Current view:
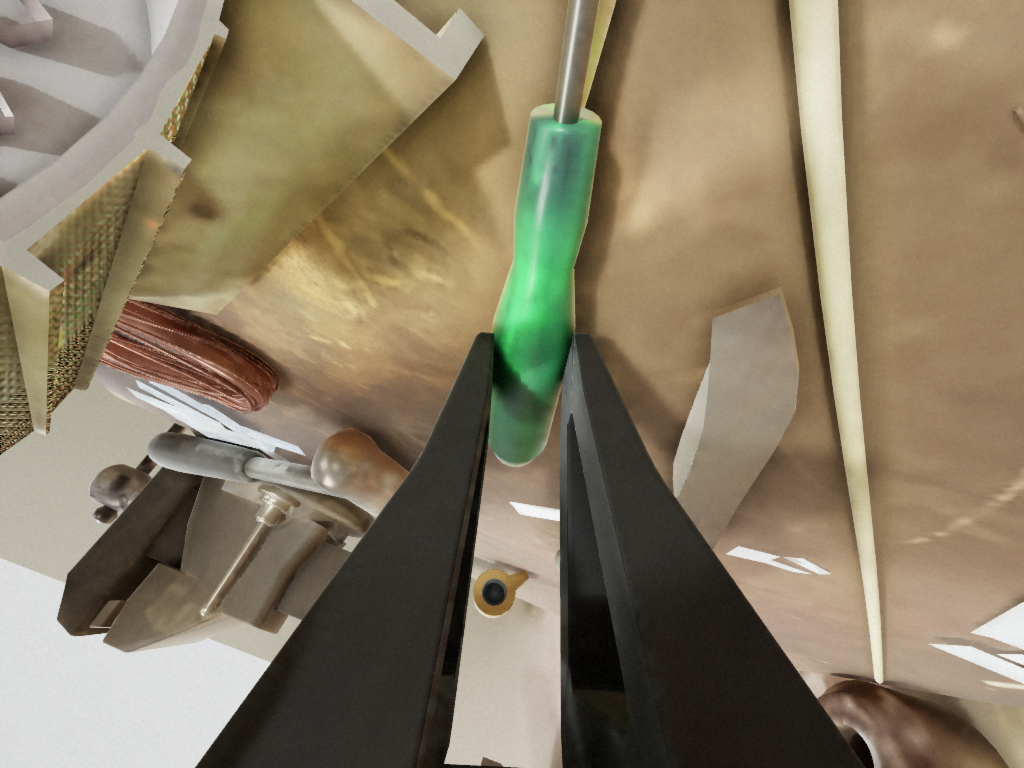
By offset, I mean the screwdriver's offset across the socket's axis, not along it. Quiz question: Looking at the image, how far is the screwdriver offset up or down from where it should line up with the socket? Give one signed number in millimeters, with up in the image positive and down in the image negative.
+7.2 mm
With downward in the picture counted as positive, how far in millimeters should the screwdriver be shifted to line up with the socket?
+7.2 mm
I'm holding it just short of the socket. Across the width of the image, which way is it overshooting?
To the left.
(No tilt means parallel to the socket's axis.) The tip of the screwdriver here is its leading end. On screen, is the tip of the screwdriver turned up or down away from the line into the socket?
down
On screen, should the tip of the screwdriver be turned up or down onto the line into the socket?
up
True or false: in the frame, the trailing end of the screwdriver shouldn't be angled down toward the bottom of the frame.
False
